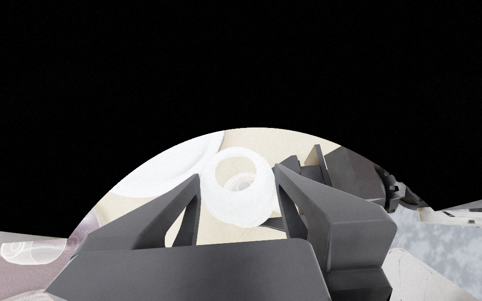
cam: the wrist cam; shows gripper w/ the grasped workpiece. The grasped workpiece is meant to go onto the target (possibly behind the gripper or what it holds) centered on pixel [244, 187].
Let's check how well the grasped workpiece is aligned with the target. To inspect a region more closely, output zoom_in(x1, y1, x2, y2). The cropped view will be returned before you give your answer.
zoom_in(190, 130, 300, 240)
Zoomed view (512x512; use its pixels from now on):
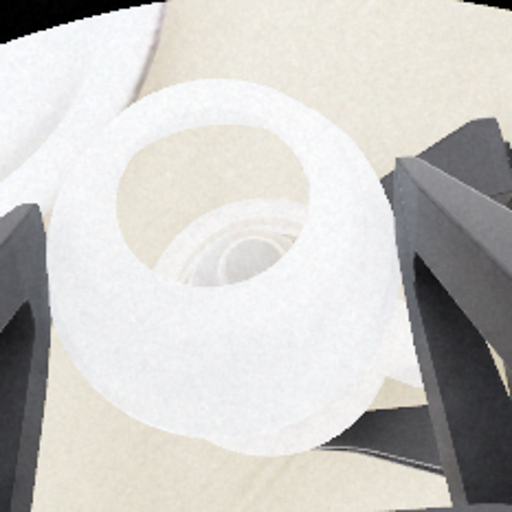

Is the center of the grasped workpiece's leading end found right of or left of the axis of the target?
left

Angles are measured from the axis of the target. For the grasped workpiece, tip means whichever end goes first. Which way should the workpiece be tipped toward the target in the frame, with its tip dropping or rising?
rising

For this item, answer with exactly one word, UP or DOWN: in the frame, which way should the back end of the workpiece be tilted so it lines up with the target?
DOWN

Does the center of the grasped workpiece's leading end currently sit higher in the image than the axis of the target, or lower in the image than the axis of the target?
lower

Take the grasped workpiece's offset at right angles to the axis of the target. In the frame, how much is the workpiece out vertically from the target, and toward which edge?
2.8 mm, toward the bottom edge
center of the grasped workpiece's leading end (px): (223, 260)
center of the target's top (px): (255, 266)
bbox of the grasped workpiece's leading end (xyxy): [50, 109, 398, 440]
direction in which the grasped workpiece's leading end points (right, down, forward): [0.05, 0.51, 0.86]
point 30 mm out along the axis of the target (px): (254, 218)

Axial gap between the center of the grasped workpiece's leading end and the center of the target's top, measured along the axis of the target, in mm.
Hard to tell when looking along the axis: probably 10 to 27 mm. A look from the side would help.
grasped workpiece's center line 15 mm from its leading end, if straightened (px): (219, 235)
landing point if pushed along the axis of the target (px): (226, 283)
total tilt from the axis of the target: 9°
